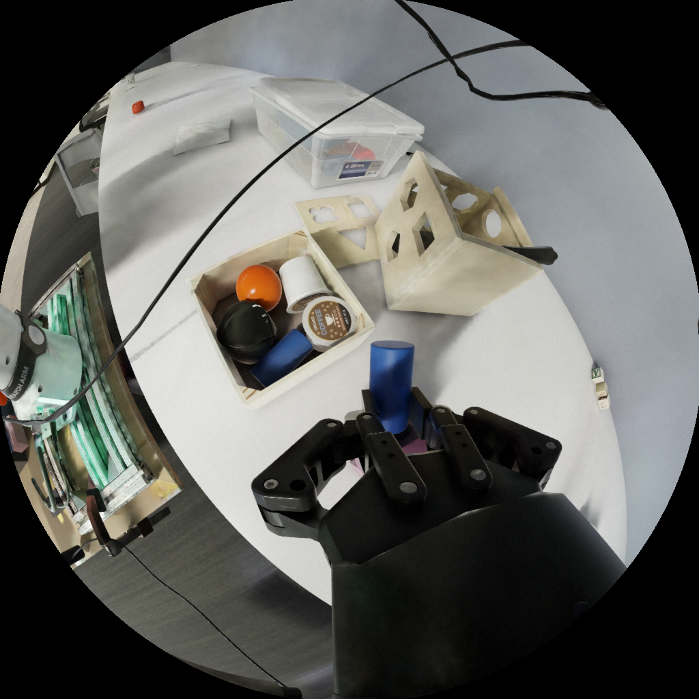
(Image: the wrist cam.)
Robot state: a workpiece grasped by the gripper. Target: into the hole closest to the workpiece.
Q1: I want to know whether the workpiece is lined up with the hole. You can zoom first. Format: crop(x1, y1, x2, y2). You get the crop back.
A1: crop(300, 280, 490, 470)
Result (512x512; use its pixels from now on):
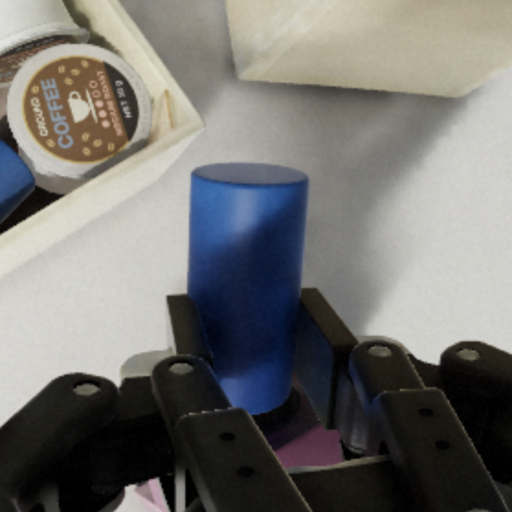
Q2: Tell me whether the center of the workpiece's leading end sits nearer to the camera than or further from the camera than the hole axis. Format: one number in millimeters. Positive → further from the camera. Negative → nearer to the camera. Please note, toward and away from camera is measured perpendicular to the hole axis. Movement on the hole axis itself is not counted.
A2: -2
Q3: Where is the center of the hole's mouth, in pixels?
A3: [242, 409]
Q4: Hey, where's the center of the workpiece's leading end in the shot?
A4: [236, 388]
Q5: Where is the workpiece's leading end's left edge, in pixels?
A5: [182, 388]
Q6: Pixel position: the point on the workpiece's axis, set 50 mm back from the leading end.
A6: [248, 212]
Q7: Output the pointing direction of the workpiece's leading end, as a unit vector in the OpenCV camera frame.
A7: [-0.01, 0.98, 0.22]
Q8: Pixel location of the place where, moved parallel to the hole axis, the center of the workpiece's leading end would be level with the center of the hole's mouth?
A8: [242, 413]
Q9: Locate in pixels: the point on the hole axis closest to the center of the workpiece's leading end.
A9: [236, 384]
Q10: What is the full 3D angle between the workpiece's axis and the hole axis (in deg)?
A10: 15.1°
